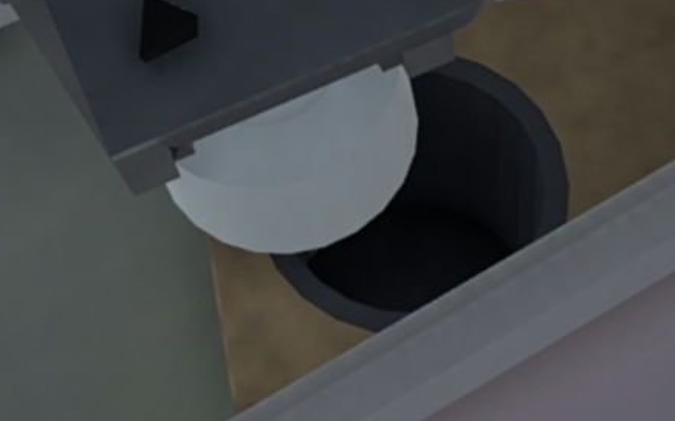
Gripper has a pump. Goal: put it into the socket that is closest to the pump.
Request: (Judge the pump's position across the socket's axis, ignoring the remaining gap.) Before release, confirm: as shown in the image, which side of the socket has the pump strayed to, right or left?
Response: Left
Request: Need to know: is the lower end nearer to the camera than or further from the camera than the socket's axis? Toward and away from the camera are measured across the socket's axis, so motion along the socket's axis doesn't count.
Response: Nearer
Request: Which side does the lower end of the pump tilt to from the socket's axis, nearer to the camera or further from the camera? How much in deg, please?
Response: Further, 0.3°
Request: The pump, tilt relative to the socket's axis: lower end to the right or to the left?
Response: Right
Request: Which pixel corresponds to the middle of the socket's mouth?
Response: (410,189)
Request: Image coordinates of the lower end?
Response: (286,134)
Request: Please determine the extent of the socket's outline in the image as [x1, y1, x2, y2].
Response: [277, 70, 544, 313]
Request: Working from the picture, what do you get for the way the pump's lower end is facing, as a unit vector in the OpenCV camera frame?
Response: [0.17, 0.49, 0.86]
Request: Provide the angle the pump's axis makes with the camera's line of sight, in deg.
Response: 28.3°
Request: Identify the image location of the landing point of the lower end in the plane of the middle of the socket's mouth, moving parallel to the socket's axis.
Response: (296,219)
